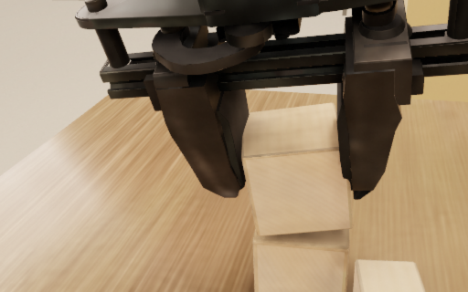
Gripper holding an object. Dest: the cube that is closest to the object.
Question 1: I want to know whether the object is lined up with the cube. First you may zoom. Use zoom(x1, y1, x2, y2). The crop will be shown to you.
zoom(180, 72, 400, 292)
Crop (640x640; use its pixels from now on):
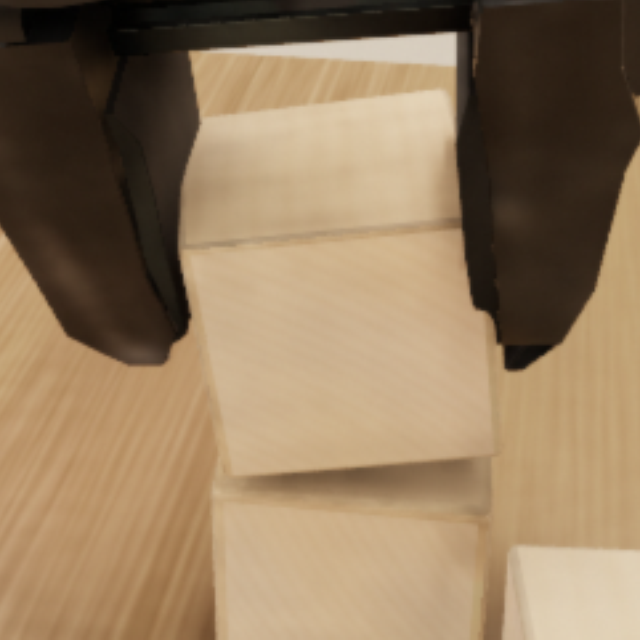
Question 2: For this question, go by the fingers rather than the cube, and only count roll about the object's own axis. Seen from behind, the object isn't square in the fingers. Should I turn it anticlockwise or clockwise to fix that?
clockwise
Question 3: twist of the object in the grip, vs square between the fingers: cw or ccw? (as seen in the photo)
ccw
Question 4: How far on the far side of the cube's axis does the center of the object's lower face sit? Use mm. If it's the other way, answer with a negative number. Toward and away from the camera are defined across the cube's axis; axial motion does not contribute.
0
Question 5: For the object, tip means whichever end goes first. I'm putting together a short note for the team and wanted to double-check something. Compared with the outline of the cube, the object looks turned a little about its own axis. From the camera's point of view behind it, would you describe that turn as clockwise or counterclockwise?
Counterclockwise
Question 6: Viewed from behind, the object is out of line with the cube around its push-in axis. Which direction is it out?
Counterclockwise
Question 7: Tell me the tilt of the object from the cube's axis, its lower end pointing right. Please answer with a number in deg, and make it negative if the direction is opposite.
6
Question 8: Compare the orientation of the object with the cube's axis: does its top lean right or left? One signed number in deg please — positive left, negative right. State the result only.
6
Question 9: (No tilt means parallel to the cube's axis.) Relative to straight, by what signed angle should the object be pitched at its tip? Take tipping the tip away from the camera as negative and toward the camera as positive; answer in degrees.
+4°
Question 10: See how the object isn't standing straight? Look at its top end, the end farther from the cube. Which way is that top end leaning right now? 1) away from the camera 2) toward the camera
2
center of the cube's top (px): (356, 423)
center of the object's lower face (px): (349, 385)
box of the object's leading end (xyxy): [218, 297, 504, 484]
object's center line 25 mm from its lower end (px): (328, 203)
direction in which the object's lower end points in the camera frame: [0.16, 0.85, 0.51]
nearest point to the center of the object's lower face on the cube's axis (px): (357, 386)
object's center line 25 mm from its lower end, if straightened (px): (353, 194)
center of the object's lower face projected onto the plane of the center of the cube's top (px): (348, 422)
